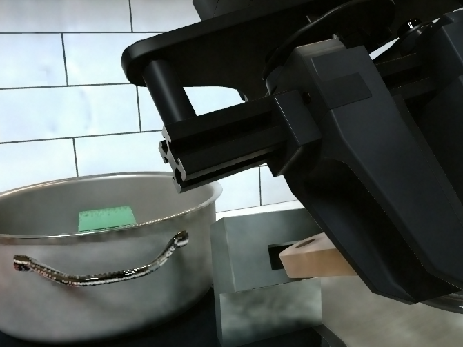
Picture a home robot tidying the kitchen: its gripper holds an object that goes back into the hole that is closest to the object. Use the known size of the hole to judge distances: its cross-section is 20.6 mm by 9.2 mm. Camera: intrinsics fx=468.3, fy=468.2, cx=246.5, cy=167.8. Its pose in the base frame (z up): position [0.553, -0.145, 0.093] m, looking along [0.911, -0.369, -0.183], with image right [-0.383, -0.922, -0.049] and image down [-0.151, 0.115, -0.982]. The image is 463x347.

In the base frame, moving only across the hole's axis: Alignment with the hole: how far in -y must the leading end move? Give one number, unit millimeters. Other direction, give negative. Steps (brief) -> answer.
Move down in the image ≈ -0.7 mm, along [-0.41, -0.03, -0.91]
Move away from the camera ≈ 3.9 mm, along [0.01, -1.00, 0.03]
y: -0.7 × -0.03 + 3.9 × -1.0 = -3.9 mm
So: 3.9
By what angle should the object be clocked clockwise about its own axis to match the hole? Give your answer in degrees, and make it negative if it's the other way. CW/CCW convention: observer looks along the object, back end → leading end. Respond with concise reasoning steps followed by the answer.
Across its leading end, its midline runs from (292, 244) to (302, 265)
Matched to the hole, that would run from (295, 243) to (299, 266)
So it's rolled about 17° counterclockwise
So: 17
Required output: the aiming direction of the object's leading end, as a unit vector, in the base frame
[0.94, 0.00, -0.35]
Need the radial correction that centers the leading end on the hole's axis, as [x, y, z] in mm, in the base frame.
[0.3, -3.9, 0.7]
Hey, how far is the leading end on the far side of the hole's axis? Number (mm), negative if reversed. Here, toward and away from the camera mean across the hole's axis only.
-3.9
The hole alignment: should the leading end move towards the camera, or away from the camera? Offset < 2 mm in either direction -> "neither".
Away
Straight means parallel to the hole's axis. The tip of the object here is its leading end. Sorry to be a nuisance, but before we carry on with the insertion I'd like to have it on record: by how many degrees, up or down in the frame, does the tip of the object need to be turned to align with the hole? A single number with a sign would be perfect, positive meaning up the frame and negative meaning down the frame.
-4°
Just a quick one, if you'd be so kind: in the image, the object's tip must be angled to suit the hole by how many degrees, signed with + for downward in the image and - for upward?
+4°
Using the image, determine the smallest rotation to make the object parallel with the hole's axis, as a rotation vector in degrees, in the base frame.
[0, 4, 0]
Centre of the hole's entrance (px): (294, 253)
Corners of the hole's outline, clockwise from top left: (267, 245), (316, 237), (321, 262), (271, 270)
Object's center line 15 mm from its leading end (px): (318, 253)
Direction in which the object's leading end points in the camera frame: [-0.34, 0.20, 0.92]
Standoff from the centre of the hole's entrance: 9.7 mm
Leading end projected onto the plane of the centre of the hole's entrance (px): (286, 257)
